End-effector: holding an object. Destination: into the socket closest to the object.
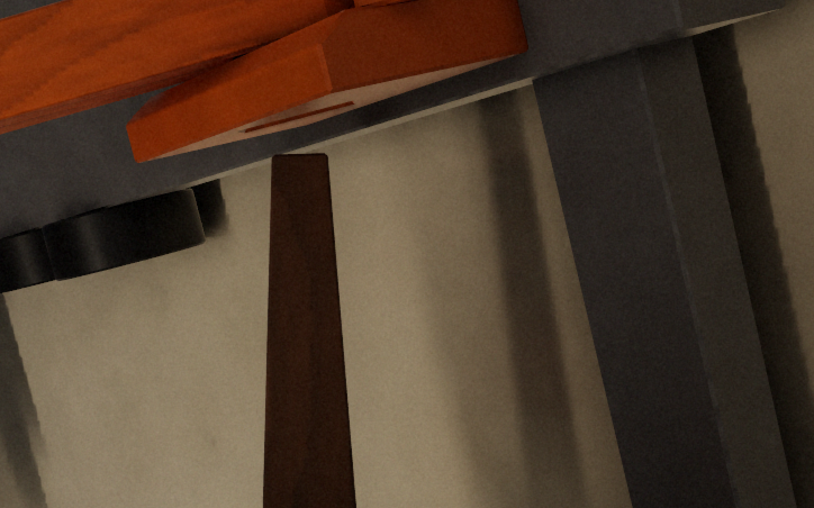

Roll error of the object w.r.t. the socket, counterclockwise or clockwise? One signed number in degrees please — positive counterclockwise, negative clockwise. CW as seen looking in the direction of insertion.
-5
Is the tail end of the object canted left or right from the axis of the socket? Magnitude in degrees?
left, 14 degrees
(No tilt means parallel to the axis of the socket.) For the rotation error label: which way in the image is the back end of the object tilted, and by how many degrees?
Left, 14°
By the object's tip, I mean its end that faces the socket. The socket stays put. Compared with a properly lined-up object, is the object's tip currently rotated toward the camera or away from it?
The tip is rotated 2° away from the camera.
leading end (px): (299, 154)
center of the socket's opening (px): (295, 116)
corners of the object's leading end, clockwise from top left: (270, 154), (328, 152), (327, 155), (271, 156)
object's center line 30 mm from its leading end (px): (309, 496)
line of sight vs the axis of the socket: 87 degrees
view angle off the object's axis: 87 degrees
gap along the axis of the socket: 3.3 mm
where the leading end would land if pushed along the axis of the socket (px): (289, 118)
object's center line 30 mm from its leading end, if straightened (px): (389, 482)
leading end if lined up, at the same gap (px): (305, 153)
